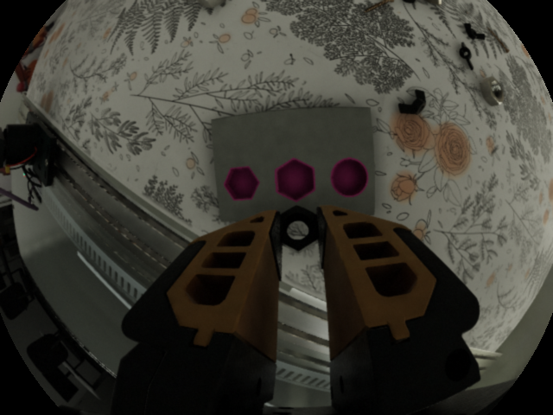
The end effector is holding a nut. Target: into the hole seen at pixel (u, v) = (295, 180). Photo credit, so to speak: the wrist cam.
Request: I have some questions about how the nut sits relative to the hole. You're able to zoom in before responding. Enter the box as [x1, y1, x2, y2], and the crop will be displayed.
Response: [210, 120, 380, 290]
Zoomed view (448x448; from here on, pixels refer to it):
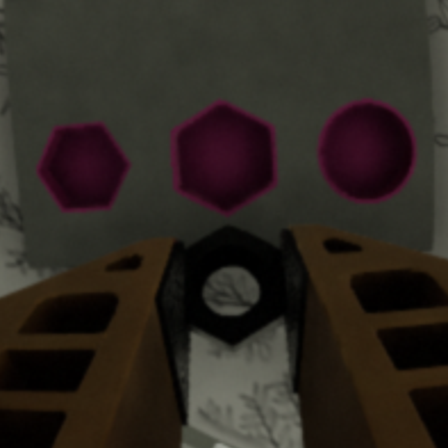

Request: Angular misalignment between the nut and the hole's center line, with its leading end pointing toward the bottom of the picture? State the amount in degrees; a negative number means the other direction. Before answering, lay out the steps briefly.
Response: Leading end at x=231, y=296
10 mm back along its center line: x=230, y=283
If it were straight, that would be at x=230, y=317
The difference has a component of 31.2 px toward the top of the picture
At about 5.99 px/mm, that's 31.2 / 5.99 = 5.2 mm
Its tail end leans asin(5.2 / 10) = 31° that way, so its leading end points toward the bottom of the picture
Answer: 31

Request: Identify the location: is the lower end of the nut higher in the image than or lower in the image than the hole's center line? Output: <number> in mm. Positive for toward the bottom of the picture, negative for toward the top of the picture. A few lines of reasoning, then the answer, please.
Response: Leading end at x=231, y=296, hole at x=223, y=158
Gap along the axis ≈ 26.3 mm
Pushed straight in, it lands at x=233, y=257
Its miss has a component of 99.0 px toward the bottom of the picture
Scale that way ≈ 4.54 px/mm
Offset = 99.0 / 4.54 = 21.8 mm
Answer: 21.8

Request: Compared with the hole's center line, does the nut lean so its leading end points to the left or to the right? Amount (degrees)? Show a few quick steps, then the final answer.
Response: Leading end at x=231, y=296
10 mm back along its center line: x=230, y=283
If it were straight, that would be at x=230, y=317
The difference has a component of 1.4 px to the left
At about 6.34 px/mm, that's 1.4 / 6.34 = 0.2 mm
Its tail end leans asin(0.2 / 10) = 1° that way, so its leading end points to the right
Answer: 1 degree right

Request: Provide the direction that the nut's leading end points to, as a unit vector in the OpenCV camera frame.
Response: [0.12, 0.33, 0.94]
